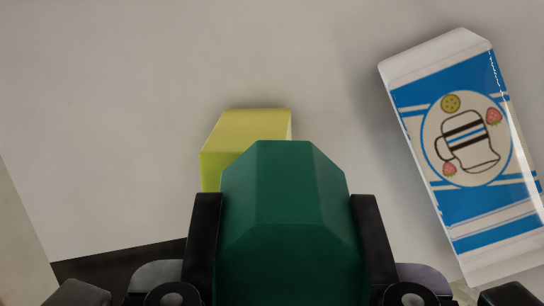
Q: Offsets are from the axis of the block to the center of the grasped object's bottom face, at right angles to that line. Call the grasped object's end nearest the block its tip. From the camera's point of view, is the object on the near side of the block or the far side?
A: The near side.
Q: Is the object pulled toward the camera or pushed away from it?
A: pulled
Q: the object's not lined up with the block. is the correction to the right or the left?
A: to the left
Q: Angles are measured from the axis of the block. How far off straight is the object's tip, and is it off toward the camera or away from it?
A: 10°, toward the camera
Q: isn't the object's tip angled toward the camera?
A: yes
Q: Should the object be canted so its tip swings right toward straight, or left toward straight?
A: Right
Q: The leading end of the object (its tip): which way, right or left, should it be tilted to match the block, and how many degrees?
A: Right, 7°
